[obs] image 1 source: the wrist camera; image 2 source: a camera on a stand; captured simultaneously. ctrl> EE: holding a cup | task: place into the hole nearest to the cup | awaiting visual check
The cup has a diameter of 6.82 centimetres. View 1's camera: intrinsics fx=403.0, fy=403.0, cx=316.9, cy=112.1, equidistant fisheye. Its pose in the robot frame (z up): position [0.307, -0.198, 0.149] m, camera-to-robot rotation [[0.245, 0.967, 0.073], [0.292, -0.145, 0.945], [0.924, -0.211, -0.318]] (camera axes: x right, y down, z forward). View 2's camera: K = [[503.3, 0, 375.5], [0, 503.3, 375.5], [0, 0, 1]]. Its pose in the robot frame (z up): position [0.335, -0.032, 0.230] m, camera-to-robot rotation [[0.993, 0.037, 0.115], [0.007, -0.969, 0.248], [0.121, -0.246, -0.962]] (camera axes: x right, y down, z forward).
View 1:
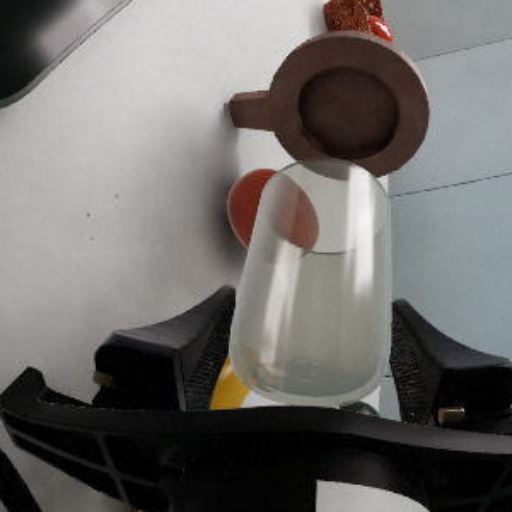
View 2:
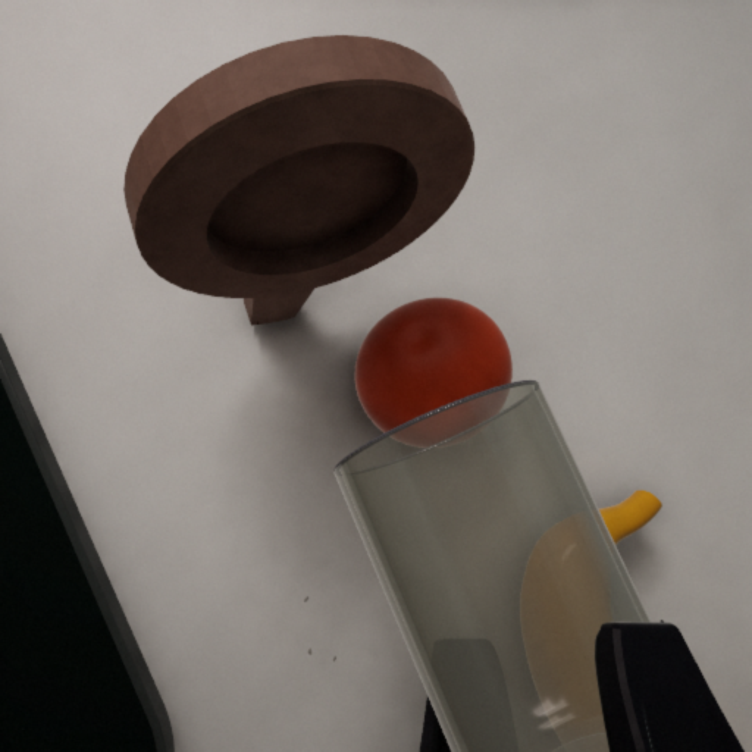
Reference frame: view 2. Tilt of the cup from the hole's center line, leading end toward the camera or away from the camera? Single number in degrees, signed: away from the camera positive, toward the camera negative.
5
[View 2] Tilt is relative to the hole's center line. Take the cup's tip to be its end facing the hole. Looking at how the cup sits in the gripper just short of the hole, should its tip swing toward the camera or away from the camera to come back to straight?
Its tip should swing 5° toward the camera.
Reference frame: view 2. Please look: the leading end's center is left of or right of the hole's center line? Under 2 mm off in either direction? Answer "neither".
right
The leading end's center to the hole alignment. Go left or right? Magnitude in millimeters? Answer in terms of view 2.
12 mm left
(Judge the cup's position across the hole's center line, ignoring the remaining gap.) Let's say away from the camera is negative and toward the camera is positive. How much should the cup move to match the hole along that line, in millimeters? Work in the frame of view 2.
+9 mm
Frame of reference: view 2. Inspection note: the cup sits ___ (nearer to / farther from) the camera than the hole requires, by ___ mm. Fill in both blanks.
Farther from, 9 mm
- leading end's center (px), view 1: (325, 210)
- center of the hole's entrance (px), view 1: (346, 116)
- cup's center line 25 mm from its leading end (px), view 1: (321, 245)
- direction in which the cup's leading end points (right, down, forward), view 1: [0.08, -0.47, 0.88]
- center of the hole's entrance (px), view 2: (316, 220)
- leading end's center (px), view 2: (435, 429)
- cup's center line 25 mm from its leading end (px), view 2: (469, 506)
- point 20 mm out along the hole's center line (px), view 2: (336, 274)
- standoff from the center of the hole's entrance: 76 mm
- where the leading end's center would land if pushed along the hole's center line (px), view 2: (356, 219)
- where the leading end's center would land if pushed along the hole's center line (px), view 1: (344, 135)
